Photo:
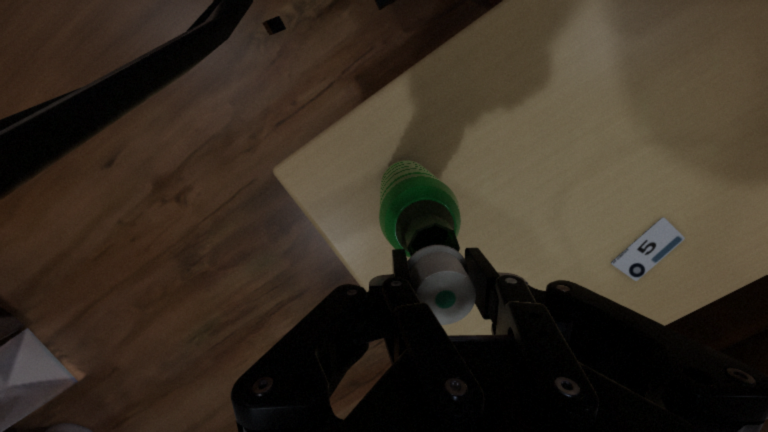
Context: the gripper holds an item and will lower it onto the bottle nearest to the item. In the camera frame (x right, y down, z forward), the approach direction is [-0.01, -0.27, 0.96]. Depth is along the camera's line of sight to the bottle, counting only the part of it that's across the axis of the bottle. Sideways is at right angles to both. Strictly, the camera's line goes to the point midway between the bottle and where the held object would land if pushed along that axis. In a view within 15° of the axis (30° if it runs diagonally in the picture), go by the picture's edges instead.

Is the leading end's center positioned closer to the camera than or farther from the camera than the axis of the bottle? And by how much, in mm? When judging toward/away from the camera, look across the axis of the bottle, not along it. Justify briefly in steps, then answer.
Leading end at (435, 274), bottle at (433, 248)
Gap along the axis ≈ 5.6 mm
Pushed straight on, it lands at (433, 269)
Its miss has a component of 20.0 px farther from the camera
Scale that way ≈ 1.63 px/mm
Offset = 20.0 / 1.63 = 12.3 mm
=> Farther, 12.3 mm

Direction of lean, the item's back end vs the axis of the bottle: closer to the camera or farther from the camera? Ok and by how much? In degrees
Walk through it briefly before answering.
Leading end at (435, 274)
20 mm back along its center line: (443, 295)
If it were straight, that would be at (442, 293)
The difference has a component of 2.2 px farther from the camera
At about 1.83 px/mm, that's 2.2 / 1.83 = 1.2 mm
Its back end leans asin(1.2 / 20) = 3° that way, so its leading end points closer to the camera
=> Farther, 3 degrees

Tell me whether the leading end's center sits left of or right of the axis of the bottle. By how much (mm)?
Left, 4.9 mm
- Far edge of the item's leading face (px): (446, 299)
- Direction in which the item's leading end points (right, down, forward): [-0.05, -0.32, 0.95]
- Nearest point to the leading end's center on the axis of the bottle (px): (435, 251)
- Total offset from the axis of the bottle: 13.2 mm
